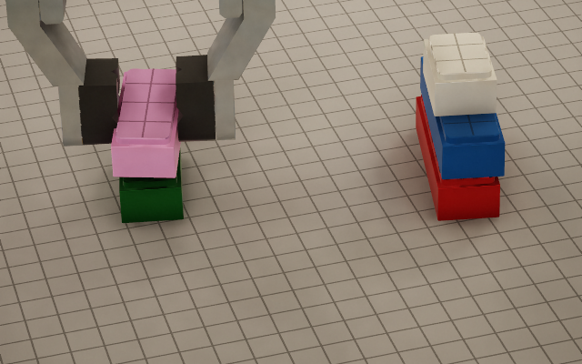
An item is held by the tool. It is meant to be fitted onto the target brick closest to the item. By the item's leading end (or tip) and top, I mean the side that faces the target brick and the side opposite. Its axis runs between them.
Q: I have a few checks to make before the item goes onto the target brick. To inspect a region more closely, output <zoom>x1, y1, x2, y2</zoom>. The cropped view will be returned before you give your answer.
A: <zoom>60, 40, 240, 220</zoom>
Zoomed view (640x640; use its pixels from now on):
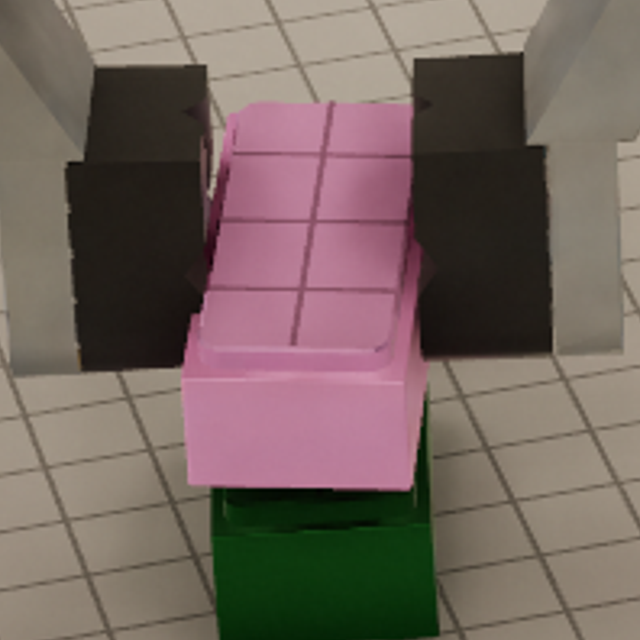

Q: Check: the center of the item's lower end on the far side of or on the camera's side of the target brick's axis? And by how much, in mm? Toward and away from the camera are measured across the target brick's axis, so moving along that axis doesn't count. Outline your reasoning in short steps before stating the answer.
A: Leading end at [321, 350], target brick at [317, 392]
Gap along the axis ≈ 5.2 mm
Pushed straight on, it lands at [326, 411]
Its miss has a component of 19.7 px towards the camera
Scale that way ≈ 7.0 px/mm
Offset = 19.7 / 7.0 = 2.8 mm
=> Camera's side, 2.8 mm

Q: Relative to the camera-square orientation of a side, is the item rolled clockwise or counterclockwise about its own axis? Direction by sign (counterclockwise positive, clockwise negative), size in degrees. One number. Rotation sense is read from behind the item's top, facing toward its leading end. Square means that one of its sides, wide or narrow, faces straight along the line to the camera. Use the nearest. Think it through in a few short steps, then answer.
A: Across its leading end, its midline runs from [212, 348] to [430, 352]
Square to the camera, that would run from [211, 357] to [431, 343]
So it's rolled about 8° clockwise
=> -8

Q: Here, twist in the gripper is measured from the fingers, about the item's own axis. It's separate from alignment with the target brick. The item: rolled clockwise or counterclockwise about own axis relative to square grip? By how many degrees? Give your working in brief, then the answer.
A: Across its leading end, its midline runs from [212, 348] to [430, 352]
Square in the fingers, that would run from [211, 354] to [431, 346]
So it's rolled about 5° clockwise
=> Clockwise, 5°

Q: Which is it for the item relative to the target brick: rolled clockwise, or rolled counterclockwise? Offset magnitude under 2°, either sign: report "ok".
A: Clockwise

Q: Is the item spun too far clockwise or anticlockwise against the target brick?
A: clockwise

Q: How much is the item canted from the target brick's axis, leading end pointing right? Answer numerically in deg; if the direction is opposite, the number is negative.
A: 0

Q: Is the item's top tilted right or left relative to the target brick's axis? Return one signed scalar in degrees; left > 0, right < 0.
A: 0

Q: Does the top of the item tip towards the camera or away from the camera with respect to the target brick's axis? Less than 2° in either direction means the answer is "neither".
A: Towards

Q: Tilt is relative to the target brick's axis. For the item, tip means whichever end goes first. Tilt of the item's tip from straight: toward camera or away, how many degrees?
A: Away, 7°

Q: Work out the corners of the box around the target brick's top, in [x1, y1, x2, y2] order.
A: [220, 285, 417, 505]

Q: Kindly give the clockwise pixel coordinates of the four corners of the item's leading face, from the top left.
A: [235, 216], [448, 220], [411, 490], [188, 486]

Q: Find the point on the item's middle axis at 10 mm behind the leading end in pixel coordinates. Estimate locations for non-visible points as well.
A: [314, 239]

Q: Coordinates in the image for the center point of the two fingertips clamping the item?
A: [321, 349]

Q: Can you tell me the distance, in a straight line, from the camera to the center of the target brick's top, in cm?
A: 55.0 cm

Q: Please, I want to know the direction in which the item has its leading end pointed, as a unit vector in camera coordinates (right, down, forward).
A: [0.01, 0.78, 0.63]

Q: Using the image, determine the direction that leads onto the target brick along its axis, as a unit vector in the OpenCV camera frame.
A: [0.03, 0.85, 0.52]
